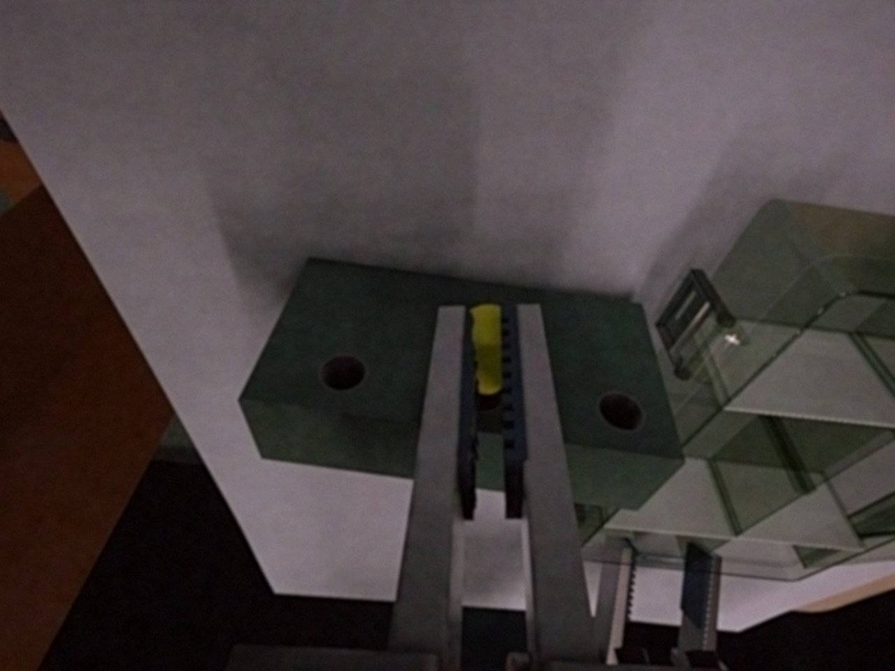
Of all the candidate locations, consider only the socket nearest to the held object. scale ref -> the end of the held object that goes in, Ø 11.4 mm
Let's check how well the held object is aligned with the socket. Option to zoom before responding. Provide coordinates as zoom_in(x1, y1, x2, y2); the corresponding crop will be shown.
zoom_in(410, 300, 580, 470)
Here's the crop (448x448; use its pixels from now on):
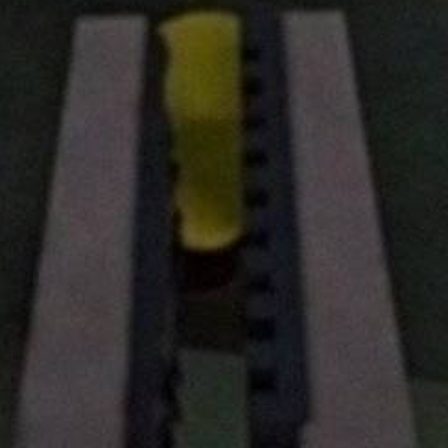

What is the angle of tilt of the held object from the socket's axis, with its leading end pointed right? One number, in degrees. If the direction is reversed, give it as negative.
7

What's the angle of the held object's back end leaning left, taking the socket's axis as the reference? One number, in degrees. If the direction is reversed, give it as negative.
7

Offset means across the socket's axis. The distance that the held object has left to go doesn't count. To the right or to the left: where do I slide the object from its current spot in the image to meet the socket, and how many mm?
To the left, 0.6 mm

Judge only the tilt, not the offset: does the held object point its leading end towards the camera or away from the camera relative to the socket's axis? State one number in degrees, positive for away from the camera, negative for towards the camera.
4

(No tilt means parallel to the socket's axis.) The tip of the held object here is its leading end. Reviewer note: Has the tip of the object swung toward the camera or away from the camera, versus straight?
The tip has swung 4° away from the camera.

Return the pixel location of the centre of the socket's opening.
(191,242)

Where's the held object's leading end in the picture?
(202,221)

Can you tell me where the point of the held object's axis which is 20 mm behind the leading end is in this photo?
(208,94)

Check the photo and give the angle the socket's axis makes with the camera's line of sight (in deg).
37 degrees

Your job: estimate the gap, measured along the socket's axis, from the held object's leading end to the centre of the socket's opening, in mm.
3.8 mm

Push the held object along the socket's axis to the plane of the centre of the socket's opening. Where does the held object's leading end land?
(197,242)

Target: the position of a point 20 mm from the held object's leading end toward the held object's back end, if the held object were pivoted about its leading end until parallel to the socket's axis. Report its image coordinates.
(238,90)

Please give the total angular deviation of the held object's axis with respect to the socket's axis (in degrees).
8 degrees
